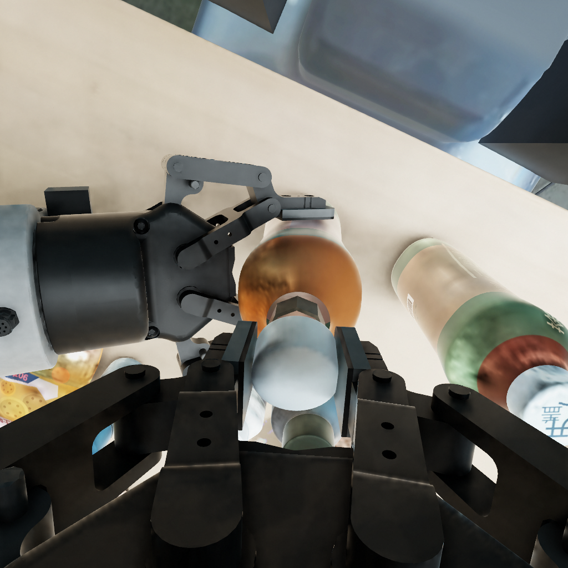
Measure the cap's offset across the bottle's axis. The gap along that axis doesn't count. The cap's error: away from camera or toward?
Toward the camera.
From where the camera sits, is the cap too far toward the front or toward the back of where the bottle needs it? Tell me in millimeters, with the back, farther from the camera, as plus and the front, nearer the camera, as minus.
-3.5 mm
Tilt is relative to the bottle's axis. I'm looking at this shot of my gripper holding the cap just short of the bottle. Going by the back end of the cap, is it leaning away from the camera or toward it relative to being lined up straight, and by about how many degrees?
Away from the camera, 12°
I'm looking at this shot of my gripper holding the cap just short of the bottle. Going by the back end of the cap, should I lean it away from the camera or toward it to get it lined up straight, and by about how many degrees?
Toward the camera, 12°
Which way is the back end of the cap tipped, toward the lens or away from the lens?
Away from the lens
